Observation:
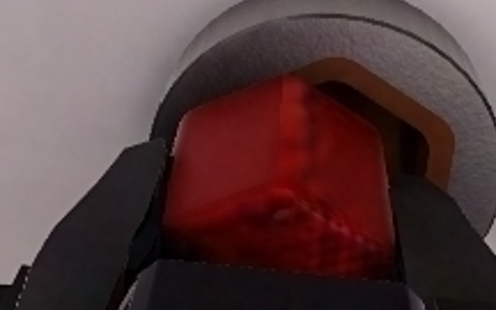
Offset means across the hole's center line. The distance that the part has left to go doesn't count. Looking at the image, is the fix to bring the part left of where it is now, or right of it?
The fix is to bring it right.

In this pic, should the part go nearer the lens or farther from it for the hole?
Farther
